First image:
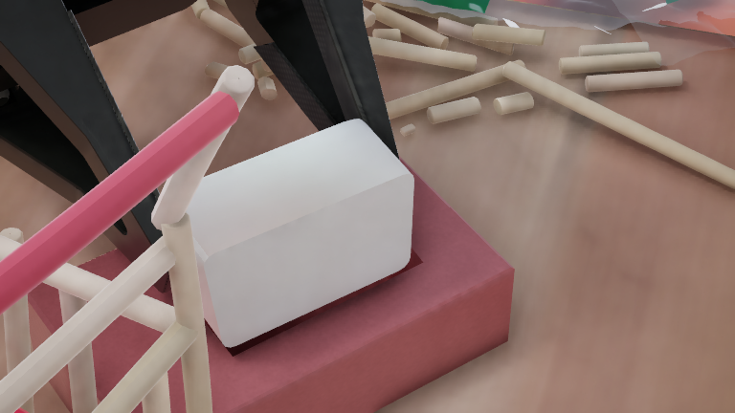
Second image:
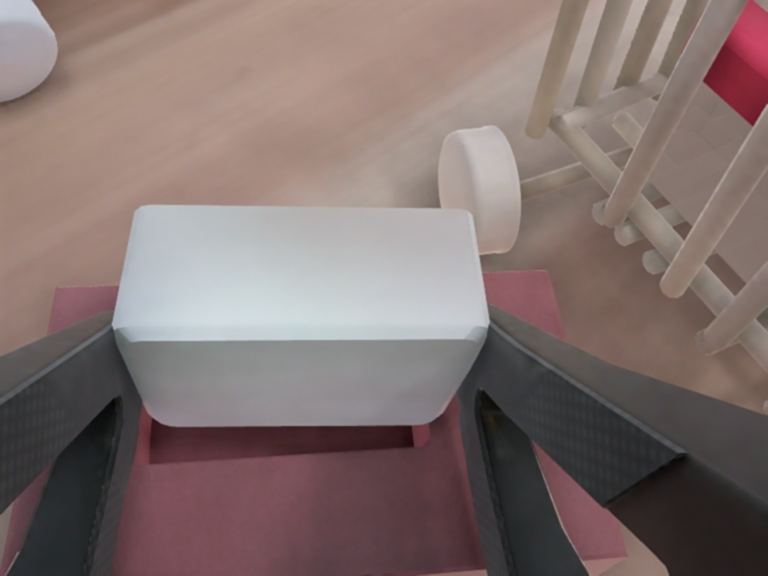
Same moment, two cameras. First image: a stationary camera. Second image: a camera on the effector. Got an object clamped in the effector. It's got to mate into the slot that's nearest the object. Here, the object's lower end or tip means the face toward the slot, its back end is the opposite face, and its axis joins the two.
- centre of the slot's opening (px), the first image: (303, 276)
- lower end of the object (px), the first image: (292, 278)
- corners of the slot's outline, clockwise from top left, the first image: (179, 291), (368, 202), (425, 261), (232, 356)
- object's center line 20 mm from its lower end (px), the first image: (290, 217)
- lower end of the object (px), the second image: (303, 370)
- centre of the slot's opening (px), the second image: (279, 392)
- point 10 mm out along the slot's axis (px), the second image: (276, 366)
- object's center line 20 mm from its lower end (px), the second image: (301, 310)
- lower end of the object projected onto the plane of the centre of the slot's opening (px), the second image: (304, 379)
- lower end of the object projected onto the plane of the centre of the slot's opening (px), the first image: (292, 289)

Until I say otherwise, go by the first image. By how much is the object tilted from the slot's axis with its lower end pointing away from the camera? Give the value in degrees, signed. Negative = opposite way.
1

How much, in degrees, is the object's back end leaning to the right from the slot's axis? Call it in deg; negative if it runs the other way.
0

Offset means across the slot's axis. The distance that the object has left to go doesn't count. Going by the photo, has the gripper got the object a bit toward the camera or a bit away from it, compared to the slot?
A bit toward the camera, 4.2 mm.

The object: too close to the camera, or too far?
Too close

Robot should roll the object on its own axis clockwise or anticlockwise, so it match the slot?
anticlockwise

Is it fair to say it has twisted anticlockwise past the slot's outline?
No

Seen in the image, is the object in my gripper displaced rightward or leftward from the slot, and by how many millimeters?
Leftward, 2.7 mm

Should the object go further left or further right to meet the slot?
right

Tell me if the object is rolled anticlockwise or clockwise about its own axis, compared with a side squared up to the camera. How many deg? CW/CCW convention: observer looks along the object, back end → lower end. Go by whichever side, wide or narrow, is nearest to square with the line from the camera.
28° anticlockwise

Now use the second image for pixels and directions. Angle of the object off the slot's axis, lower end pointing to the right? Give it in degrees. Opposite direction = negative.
0
